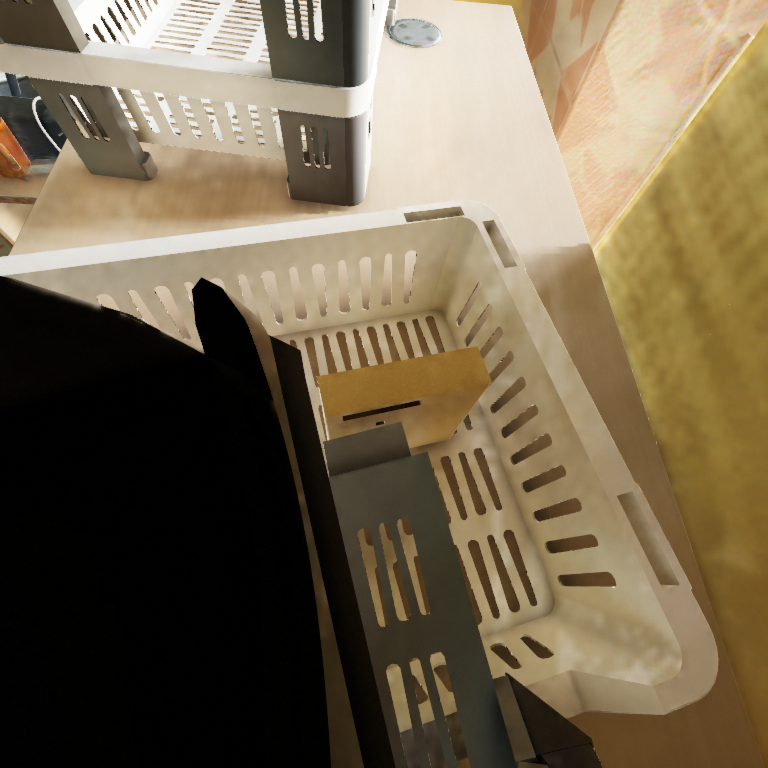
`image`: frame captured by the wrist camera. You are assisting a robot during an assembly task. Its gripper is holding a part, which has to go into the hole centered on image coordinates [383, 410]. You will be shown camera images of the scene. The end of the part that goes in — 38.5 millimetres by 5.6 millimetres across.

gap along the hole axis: 8.5 mm
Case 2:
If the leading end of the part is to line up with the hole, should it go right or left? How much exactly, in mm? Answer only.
12.0 mm right
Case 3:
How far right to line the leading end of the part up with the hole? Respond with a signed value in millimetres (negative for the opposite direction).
12.0
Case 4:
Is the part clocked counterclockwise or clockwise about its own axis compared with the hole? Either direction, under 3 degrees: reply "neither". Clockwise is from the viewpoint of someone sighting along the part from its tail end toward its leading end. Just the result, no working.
counterclockwise
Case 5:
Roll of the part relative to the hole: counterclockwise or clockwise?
counterclockwise
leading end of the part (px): (363, 432)
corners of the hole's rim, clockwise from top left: (342, 416), (422, 399), (420, 404), (342, 421)
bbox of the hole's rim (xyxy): [342, 399, 422, 421]
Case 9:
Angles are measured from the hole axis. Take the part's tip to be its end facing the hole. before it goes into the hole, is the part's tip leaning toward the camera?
yes
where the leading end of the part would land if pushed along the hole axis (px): (359, 416)
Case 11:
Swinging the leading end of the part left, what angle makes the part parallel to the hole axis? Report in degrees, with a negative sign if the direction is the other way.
1
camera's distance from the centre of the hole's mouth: 19.2 cm
